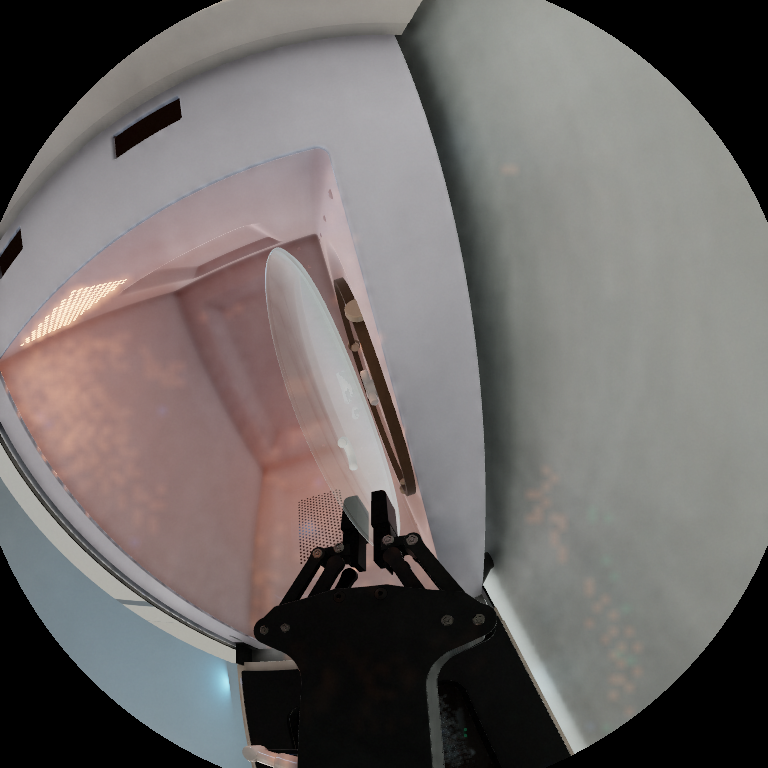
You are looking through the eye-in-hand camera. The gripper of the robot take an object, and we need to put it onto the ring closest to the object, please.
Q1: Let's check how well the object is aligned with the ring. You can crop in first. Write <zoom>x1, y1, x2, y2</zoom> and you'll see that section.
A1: <zoom>80, 230, 540, 690</zoom>
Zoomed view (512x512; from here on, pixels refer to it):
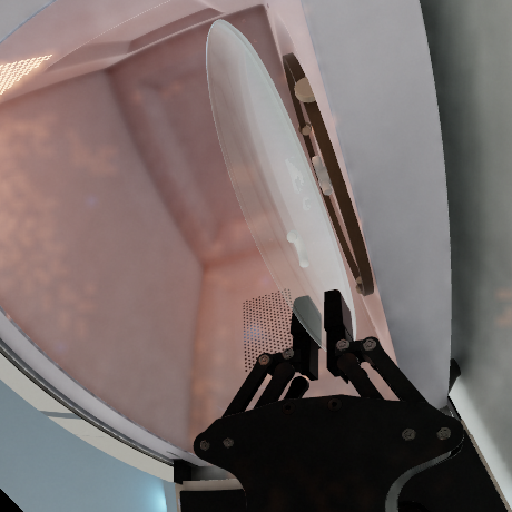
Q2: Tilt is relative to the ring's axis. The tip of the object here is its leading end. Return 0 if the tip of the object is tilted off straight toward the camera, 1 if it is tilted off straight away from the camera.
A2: 0
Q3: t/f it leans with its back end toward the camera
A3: false
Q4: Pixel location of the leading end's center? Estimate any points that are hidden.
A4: (304, 181)
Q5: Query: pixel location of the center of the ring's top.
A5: (320, 176)
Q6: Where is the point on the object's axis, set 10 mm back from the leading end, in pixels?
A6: (291, 186)
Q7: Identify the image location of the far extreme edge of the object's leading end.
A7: (314, 177)
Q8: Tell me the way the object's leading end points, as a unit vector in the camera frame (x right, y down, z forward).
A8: [0.93, -0.36, 0.01]
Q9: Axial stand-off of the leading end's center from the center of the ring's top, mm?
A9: 12 mm
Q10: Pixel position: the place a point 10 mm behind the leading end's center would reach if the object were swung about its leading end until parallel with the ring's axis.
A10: (290, 186)
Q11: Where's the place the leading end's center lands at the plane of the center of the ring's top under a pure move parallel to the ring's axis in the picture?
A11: (320, 176)
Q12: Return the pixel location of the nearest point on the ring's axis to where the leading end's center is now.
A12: (304, 182)
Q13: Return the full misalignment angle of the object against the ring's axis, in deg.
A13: 6 deg
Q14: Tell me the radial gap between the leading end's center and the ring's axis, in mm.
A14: 7 mm
